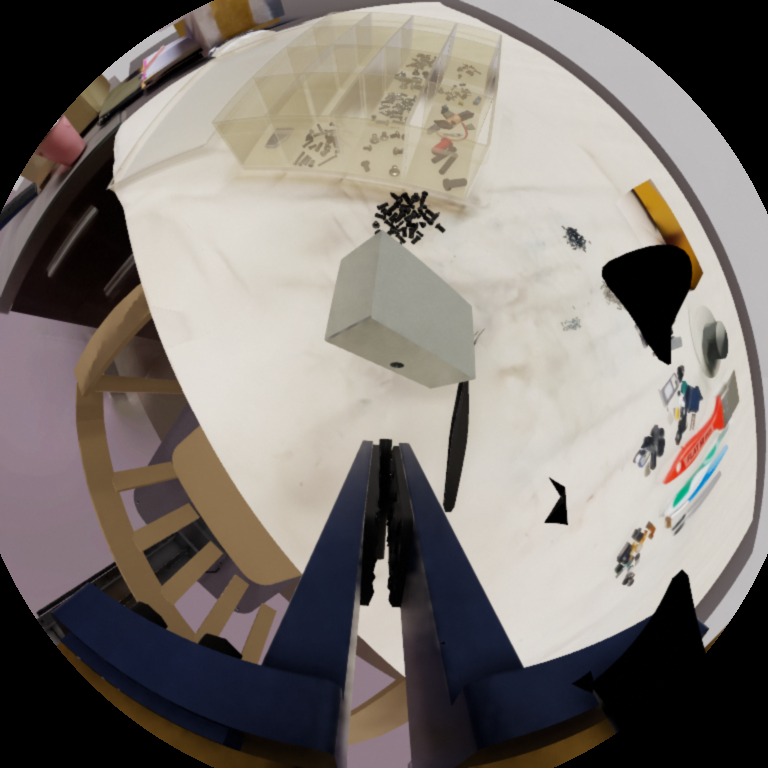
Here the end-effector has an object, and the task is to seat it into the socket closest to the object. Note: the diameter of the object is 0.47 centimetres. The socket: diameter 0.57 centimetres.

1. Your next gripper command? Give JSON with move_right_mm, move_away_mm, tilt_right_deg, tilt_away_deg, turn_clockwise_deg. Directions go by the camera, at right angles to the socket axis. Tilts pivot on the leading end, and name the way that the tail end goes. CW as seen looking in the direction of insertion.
{"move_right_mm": 2.1, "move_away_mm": 0.3, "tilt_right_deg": -1, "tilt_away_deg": -4, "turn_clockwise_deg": 0}

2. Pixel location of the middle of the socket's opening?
(397, 365)

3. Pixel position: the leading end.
(385, 439)

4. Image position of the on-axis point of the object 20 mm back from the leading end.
(382, 493)

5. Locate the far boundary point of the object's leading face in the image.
(385, 439)

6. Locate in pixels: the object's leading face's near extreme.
(385, 438)

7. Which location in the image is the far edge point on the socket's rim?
(396, 367)

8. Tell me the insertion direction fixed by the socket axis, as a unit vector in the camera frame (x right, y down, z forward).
[0.08, -0.94, 0.32]

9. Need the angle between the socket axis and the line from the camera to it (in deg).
67

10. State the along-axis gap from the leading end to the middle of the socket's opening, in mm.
30

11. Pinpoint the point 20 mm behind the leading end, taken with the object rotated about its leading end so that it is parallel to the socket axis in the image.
(381, 493)

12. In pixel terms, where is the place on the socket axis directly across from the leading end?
(391, 439)
